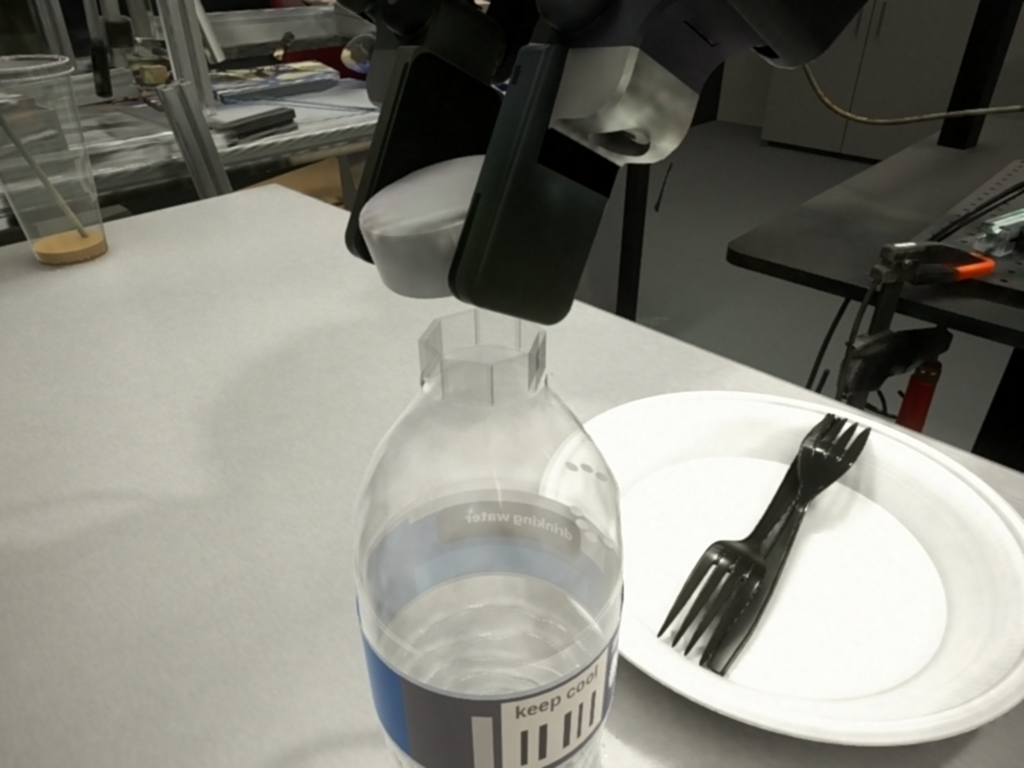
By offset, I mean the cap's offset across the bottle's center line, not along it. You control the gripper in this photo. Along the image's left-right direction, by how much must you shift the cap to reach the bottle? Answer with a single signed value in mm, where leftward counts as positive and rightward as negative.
-3.0 mm

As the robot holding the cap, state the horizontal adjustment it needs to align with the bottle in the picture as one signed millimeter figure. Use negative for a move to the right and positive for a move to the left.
-3.0 mm

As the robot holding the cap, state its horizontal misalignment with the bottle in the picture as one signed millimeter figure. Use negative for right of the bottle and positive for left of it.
+3.0 mm

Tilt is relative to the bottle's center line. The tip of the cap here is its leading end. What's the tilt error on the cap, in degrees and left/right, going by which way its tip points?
14° right

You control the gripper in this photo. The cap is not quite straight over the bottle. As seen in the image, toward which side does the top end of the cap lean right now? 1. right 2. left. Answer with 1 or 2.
2

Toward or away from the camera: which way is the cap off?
Toward the camera

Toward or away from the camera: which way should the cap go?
Away from the camera

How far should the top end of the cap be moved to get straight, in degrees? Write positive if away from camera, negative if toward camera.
+5°

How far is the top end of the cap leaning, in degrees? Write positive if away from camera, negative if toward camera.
-5°

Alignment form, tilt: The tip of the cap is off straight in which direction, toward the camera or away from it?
The tip is off straight by 5° away from the camera.
